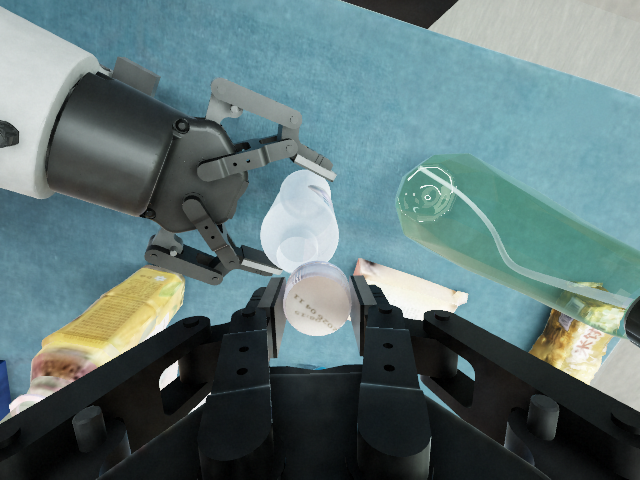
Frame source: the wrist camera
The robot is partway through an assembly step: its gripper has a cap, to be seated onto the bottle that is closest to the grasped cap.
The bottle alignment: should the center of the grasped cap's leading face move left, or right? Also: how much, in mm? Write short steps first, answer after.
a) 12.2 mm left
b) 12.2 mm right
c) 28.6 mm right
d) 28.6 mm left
Leading end at x=317, y=291, bottle at x=297, y=256
Gap along the axis ≈ 32.9 mm
Pushed straight on, it lands at x=316, y=265
Its miss has a component of 19.9 px right
Scale that way ≈ 1.63 px/mm
Offset = 19.9 / 1.63 = 12.2 mm
Answer: a
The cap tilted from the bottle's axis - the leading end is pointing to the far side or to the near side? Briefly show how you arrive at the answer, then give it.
If it were straight, the cap would be seen about 29° from end-on
It's seen about 22° from end-on
Its rear end leans 29 - 22 = 7° to the near side, so its leading end points to the far side
Answer: far side
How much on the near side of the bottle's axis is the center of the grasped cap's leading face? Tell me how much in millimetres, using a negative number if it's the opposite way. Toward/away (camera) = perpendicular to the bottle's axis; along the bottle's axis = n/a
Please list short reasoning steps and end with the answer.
Leading end at x=317, y=291, bottle at x=297, y=256
Gap along the axis ≈ 32.9 mm
Pushed straight on, it lands at x=316, y=265
Its miss has a component of 8.3 px to the far side
Scale that way ≈ 1.5 px/mm
Offset = 8.3 / 1.5 = 5.5 mm
Answer: -5.5
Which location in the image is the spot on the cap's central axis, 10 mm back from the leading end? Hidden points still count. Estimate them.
x=317, y=299
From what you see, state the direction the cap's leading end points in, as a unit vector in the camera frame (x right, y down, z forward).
[-0.01, -0.21, 0.98]
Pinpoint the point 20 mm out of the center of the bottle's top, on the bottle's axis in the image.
x=295, y=269
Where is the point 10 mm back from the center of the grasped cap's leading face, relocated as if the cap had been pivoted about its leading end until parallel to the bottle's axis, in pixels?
x=318, y=301
